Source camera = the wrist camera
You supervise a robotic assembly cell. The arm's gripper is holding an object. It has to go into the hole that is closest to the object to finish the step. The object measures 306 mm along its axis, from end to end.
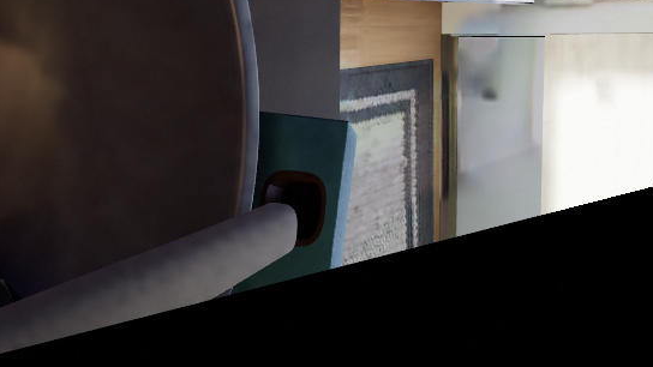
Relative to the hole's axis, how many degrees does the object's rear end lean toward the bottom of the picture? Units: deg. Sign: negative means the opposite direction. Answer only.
11
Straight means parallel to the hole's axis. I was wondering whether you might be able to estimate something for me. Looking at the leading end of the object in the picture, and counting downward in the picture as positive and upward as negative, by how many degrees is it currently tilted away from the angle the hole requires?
-11°
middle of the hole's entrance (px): (292, 207)
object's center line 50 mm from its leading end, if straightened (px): (222, 226)
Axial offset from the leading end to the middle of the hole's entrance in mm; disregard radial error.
Hard to tell when looking along the axis: probably 28 to 48 mm. A side view would settle it.
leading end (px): (280, 227)
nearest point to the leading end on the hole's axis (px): (270, 203)
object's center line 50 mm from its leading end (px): (147, 288)
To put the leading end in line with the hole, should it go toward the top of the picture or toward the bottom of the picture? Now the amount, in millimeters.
up, 5.1 mm
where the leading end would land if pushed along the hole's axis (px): (300, 227)
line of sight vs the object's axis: 27 deg
